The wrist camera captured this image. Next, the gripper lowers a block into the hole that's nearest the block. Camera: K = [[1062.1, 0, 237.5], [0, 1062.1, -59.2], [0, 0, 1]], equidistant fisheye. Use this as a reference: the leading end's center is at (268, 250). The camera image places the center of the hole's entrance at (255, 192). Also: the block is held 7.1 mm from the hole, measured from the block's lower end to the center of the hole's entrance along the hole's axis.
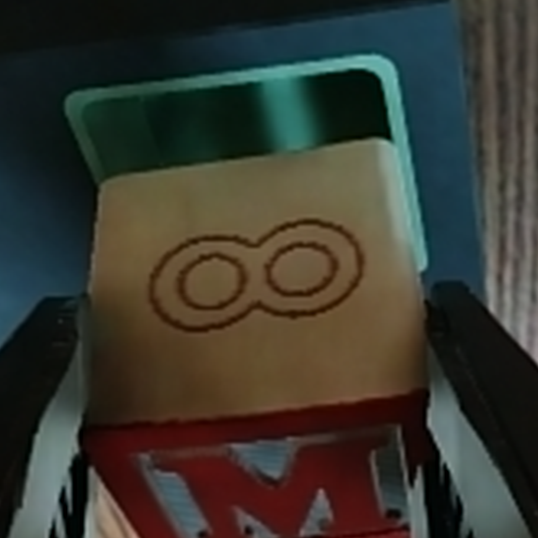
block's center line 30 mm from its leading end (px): (280, 498)
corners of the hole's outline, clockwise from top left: (74, 102), (379, 65), (415, 267), (156, 291)
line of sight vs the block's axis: 50 degrees
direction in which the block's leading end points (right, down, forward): [-0.02, -0.55, 0.84]
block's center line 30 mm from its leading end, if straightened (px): (249, 496)
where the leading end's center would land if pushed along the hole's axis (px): (271, 202)

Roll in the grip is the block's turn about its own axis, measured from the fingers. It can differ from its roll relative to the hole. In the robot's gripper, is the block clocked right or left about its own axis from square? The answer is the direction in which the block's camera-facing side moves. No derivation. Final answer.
left

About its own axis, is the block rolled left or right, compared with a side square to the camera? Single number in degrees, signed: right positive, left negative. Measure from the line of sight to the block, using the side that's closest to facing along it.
-8

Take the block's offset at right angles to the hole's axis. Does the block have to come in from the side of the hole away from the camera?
Yes

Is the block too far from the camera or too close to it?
Too far from the camera, by 1 mm.

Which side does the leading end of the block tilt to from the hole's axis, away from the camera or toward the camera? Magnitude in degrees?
0 degrees

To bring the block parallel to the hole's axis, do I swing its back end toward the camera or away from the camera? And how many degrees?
0 degrees

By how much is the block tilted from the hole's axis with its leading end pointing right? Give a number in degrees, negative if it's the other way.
-5

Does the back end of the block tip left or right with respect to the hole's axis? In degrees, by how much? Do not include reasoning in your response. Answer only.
right, 5 degrees

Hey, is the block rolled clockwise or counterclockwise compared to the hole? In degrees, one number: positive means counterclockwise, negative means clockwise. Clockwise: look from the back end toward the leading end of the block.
-2

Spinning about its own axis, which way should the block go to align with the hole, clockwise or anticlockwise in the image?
It should go anticlockwise.
